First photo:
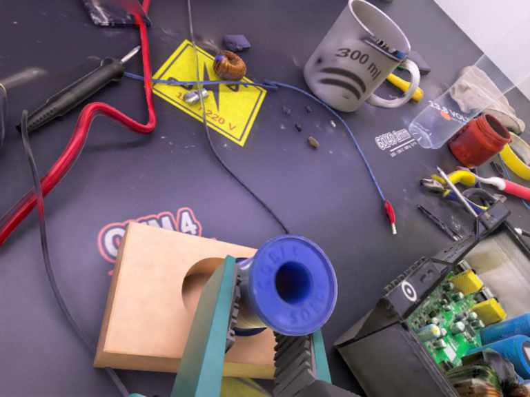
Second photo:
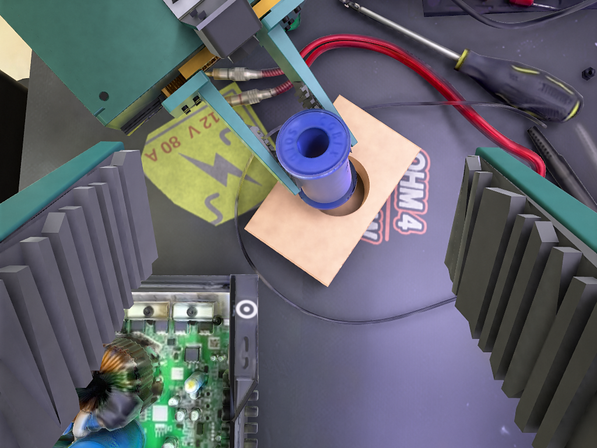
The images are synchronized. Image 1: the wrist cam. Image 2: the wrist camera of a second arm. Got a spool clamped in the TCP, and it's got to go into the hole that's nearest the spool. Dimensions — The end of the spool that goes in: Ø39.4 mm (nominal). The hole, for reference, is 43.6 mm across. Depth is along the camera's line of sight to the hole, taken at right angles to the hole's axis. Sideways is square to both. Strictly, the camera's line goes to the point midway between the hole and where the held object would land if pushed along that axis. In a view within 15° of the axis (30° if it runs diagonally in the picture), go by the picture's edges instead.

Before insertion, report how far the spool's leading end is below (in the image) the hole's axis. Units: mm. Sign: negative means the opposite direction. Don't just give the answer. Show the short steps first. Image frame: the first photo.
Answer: Leading end at [243, 296], hole at [220, 293]
Gap along the axis ≈ 17.0 mm
Pushed straight in, it lands at [229, 307]
Its miss has a component of 16.8 px down in the image
Scale that way ≈ 1.84 px/mm
Offset = 16.8 / 1.84 = 9.1 mm
=> 9.1

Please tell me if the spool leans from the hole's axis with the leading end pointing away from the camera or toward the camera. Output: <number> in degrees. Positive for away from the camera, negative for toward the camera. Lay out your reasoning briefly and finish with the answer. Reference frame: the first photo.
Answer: Leading end at [243, 296]
50 mm back along its center line: [292, 282]
If it were straight, that would be at [294, 254]
The difference has a component of 17.7 px toward the camera
At about 1.82 px/mm, that's 17.7 / 1.82 = 9.7 mm
Its tail end leans asin(9.7 / 50) = 11° that way, so its leading end points away from the camera
=> 11

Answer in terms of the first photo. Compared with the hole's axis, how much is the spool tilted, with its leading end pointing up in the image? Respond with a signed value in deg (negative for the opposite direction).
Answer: 9
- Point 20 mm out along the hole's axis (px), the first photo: [235, 279]
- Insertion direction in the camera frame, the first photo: [-0.47, 0.54, 0.70]
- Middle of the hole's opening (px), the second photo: [337, 184]
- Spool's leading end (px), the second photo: [326, 180]
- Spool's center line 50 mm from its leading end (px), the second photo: [314, 145]
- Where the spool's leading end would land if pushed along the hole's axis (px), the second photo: [324, 185]

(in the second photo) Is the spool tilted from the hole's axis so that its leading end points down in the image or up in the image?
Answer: Down
